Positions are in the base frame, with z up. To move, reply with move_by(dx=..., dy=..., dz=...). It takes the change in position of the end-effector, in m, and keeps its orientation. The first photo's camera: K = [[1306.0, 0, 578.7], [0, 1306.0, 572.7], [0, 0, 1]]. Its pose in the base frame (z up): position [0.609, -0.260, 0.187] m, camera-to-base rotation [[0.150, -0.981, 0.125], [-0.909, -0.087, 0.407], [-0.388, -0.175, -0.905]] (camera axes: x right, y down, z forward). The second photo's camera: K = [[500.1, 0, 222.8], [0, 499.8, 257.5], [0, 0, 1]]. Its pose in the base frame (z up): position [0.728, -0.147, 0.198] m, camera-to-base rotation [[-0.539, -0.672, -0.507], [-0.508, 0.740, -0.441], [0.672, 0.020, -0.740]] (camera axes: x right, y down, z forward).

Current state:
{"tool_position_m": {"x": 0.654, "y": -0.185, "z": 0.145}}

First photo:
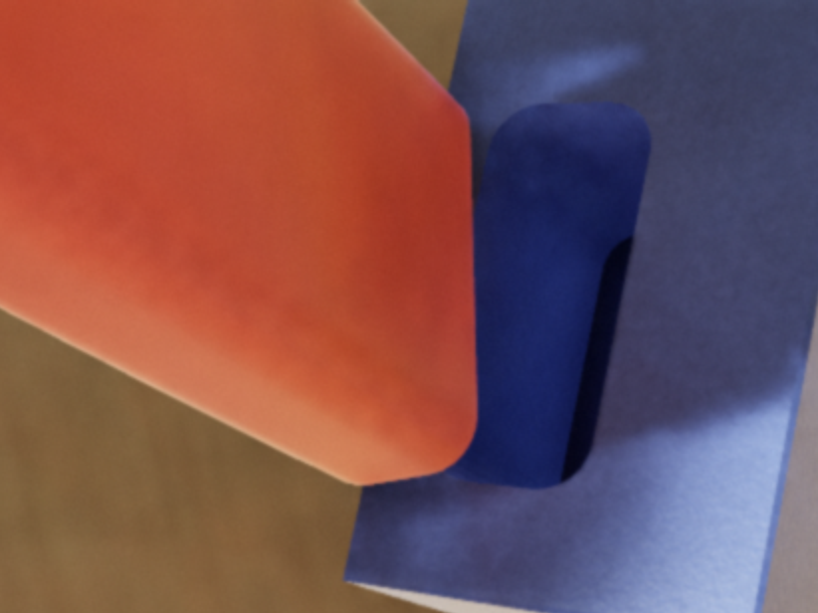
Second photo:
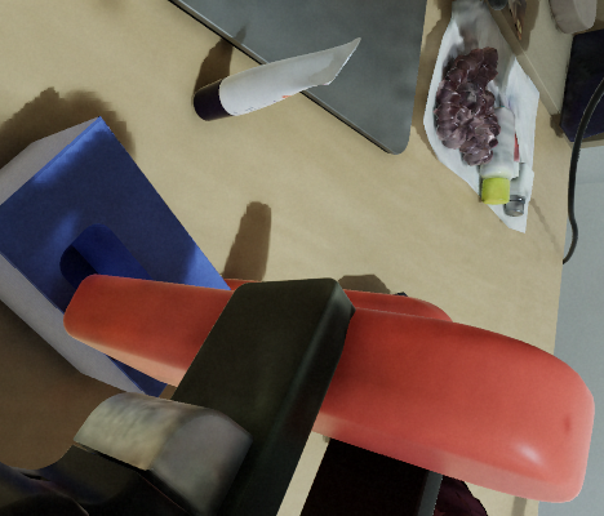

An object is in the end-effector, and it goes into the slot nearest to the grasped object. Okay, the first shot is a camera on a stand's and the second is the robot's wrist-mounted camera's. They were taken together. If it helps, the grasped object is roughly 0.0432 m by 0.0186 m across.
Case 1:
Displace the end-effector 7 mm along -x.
move_by(dx=-0.007, dy=0.000, dz=0.000)

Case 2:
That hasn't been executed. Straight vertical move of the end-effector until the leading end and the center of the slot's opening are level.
move_by(dx=0.000, dy=0.000, dz=-0.012)
